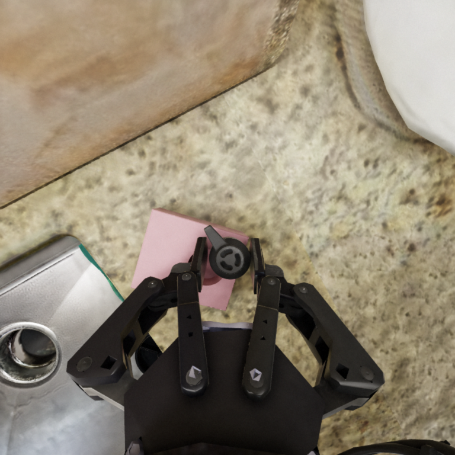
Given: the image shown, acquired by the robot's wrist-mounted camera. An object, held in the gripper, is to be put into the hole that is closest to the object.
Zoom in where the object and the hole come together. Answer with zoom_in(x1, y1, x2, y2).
zoom_in(190, 210, 310, 330)
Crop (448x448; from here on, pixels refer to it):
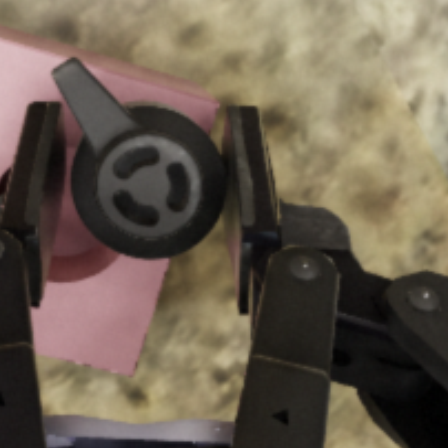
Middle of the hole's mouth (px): (62, 214)
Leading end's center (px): (145, 168)
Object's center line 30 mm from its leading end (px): (152, 183)
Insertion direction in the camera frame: [-0.10, -0.12, 0.99]
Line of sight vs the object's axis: 6 deg
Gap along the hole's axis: 3.3 mm
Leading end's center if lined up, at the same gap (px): (62, 218)
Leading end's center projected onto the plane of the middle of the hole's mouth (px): (143, 165)
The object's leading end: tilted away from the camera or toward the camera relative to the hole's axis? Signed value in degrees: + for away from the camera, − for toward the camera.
8
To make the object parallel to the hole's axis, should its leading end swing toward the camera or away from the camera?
Toward
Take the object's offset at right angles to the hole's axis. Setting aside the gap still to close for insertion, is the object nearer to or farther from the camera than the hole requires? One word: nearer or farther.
nearer
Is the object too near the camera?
Yes
